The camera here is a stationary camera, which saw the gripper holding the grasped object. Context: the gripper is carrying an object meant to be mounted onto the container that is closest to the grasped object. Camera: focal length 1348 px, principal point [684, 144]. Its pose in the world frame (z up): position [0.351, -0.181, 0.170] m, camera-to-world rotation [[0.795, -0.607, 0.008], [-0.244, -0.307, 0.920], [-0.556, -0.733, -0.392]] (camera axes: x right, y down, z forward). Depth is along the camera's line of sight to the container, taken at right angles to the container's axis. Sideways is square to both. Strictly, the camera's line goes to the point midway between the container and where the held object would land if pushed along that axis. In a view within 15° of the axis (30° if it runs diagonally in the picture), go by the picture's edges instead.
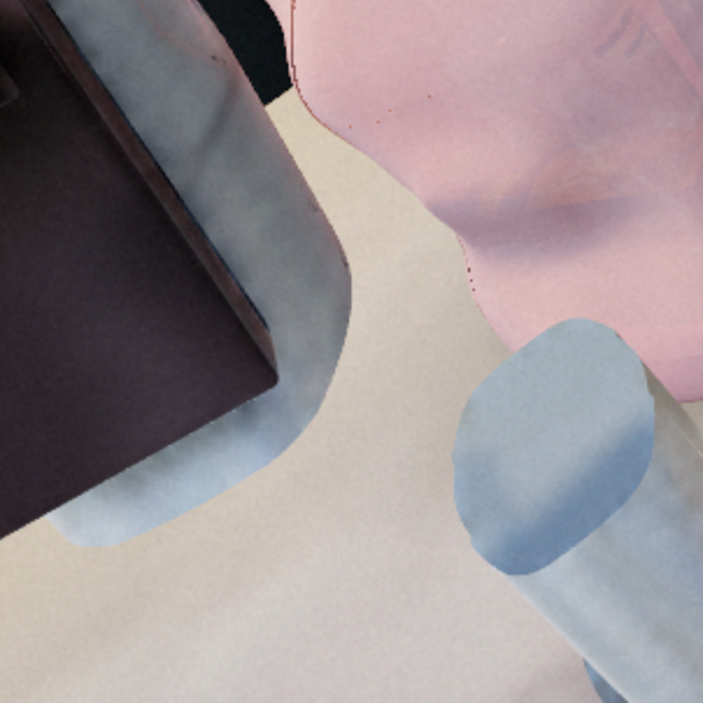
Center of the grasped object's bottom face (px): [194, 346]
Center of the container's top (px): [546, 431]
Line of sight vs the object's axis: 64°
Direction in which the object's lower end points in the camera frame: [0.35, 0.81, 0.47]
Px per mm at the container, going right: 9.7
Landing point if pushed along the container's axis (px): [454, 598]

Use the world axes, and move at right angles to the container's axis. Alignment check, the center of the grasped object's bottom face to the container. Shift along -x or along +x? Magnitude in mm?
+x, 13.9 mm

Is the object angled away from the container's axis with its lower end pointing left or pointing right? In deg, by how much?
Left, 10°

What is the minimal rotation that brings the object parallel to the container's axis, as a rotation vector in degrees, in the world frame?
[-6, -12, 0]

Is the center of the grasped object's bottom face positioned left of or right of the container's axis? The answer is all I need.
Left

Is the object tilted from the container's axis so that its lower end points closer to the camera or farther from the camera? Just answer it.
Farther

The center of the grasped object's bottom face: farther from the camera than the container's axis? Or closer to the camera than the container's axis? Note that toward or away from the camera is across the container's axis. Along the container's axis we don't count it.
Closer

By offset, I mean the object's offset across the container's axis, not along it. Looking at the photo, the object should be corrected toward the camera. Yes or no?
No

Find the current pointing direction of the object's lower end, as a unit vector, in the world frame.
[-0.21, 0.10, -0.97]
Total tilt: 14°
